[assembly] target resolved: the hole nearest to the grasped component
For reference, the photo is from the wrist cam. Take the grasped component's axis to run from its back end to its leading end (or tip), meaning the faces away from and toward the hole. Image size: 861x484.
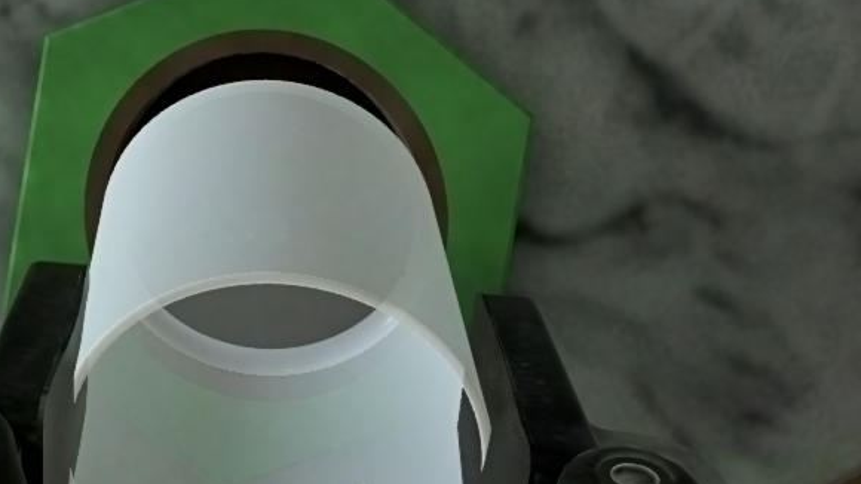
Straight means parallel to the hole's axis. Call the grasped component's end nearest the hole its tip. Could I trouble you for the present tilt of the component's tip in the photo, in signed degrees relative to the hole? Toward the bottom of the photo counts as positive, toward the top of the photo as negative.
-25°
